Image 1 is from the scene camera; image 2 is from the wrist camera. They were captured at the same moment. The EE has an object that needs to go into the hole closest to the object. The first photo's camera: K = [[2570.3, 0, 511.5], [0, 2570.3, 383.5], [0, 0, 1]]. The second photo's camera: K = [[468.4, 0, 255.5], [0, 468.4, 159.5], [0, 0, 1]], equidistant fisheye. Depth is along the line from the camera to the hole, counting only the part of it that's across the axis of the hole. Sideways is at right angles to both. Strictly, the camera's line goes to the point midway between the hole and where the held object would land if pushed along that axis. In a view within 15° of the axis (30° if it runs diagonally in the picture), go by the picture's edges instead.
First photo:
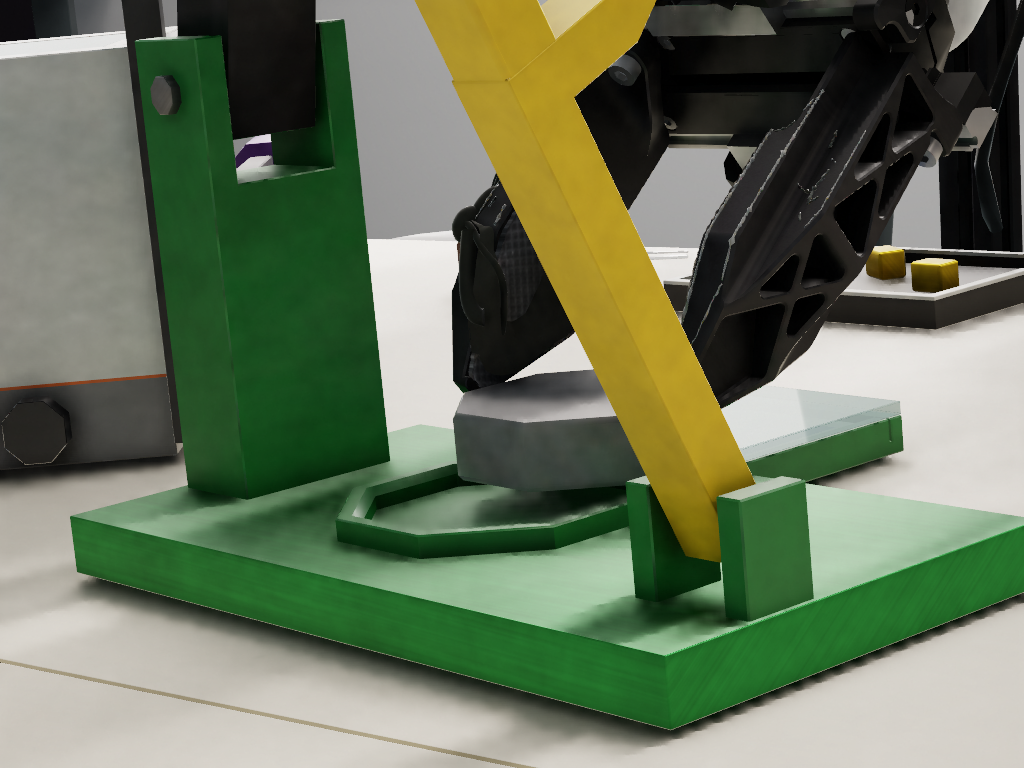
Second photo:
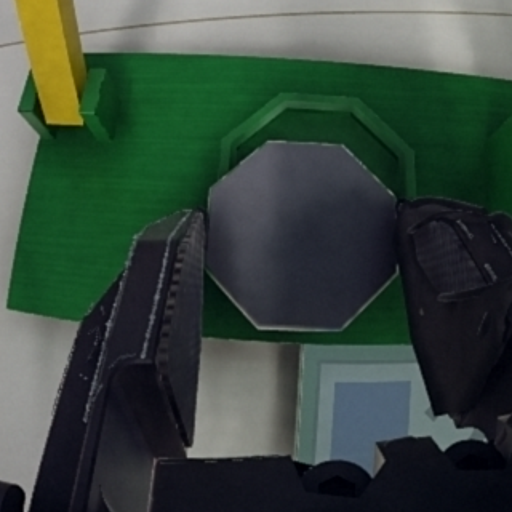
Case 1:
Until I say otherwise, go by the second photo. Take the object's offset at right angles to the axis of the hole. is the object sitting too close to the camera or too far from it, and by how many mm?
too close to the camera, 17.4 mm
